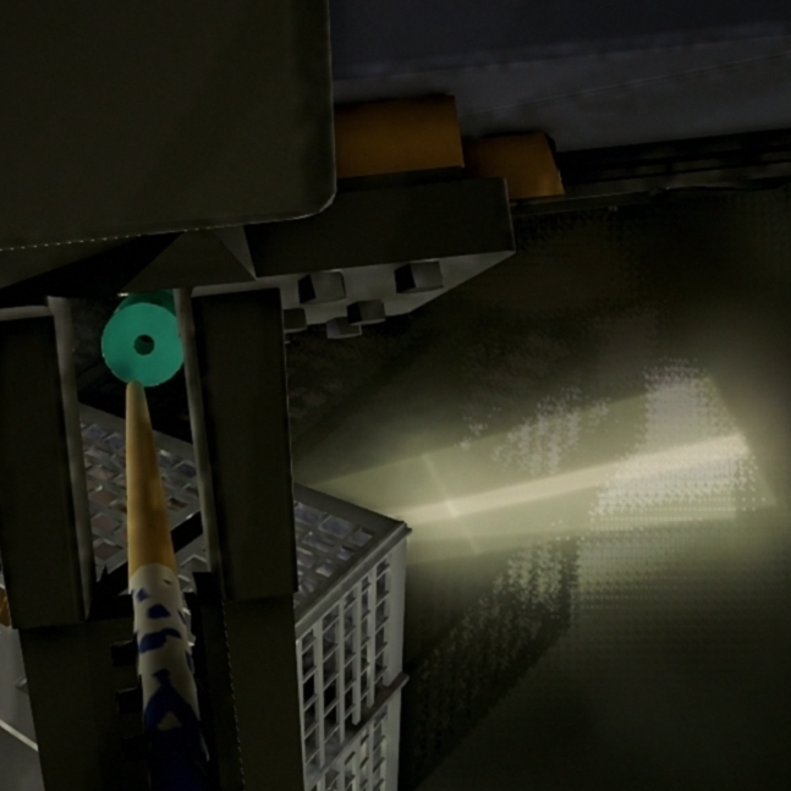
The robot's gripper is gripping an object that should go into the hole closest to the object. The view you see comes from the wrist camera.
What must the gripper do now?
Tilt the object's back end 5° to the left, pivoting on its leading end. Move the object 1.7 mm to the right and 9.6 mm toward the top of the picture. Then slide it straight in.

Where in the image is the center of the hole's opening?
(144, 345)

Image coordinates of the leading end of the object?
(134, 387)

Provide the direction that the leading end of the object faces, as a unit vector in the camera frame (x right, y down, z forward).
[-0.05, -0.17, 0.98]

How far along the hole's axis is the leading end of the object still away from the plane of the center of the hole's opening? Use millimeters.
Unclear from nearly end-on: about 0 to 27 mm. A look from the side would settle it.

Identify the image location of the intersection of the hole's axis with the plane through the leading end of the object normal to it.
(140, 353)

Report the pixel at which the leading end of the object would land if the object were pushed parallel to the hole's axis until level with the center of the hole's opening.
(138, 377)

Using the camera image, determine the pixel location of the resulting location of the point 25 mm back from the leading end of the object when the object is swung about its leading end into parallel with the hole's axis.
(127, 407)
